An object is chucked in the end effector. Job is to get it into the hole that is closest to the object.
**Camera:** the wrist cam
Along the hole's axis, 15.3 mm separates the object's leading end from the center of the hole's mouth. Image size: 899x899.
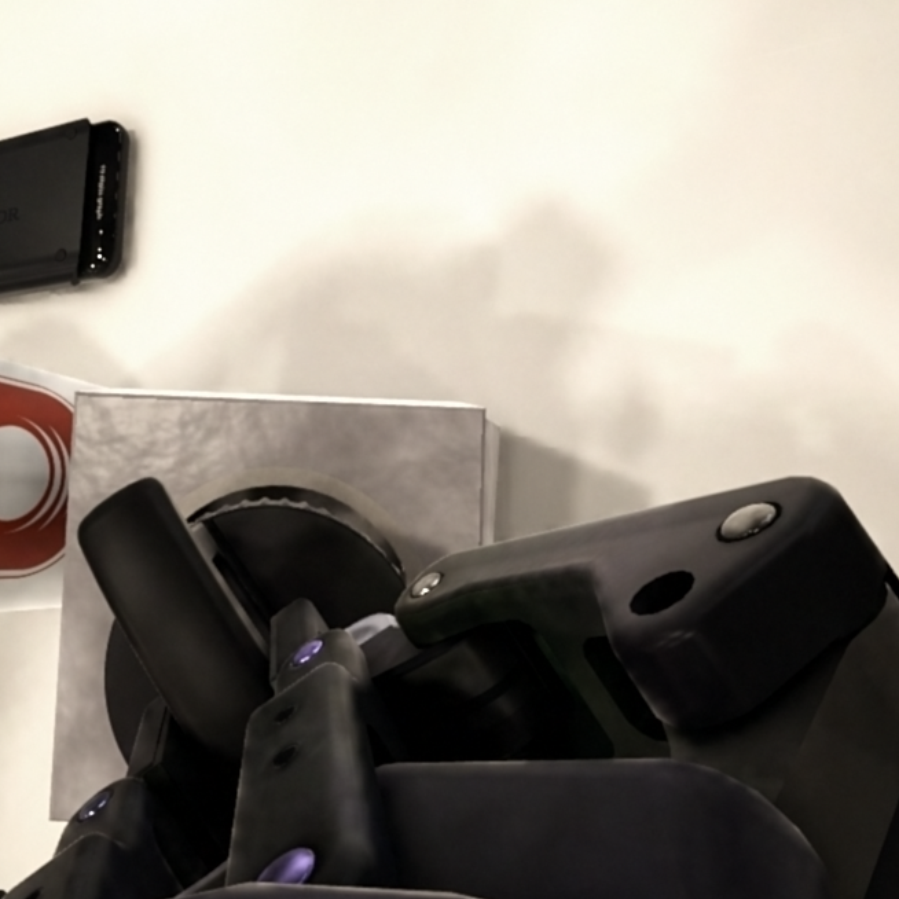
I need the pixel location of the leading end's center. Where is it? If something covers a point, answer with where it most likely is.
[269, 643]

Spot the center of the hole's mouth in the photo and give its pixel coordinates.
[275, 628]

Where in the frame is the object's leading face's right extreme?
[410, 669]

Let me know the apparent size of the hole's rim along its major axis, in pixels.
290

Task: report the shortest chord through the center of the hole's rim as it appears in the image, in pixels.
281

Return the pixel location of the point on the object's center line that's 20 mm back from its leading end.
[267, 667]

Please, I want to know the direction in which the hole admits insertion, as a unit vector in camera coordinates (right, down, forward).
[0.00, 0.07, 1.00]

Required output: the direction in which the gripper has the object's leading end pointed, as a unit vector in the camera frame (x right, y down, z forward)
[-0.05, 0.13, 0.99]

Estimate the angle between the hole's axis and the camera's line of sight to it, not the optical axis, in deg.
17

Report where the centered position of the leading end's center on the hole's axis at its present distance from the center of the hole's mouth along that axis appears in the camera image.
[272, 647]

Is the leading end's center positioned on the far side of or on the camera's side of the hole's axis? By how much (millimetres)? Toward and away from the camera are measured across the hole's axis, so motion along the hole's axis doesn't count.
1 mm to the camera's side

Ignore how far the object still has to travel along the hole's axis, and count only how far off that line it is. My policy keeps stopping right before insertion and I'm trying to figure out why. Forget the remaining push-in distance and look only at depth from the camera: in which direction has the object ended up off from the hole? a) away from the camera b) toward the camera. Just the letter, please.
b

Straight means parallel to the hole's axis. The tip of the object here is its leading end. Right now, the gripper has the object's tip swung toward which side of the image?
Left

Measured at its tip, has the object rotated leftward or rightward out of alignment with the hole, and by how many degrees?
Leftward, 2°

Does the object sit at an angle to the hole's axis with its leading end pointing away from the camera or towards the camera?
Away

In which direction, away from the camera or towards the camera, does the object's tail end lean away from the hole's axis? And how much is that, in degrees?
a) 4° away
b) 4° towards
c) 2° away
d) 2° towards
b

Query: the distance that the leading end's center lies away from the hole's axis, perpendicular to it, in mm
1
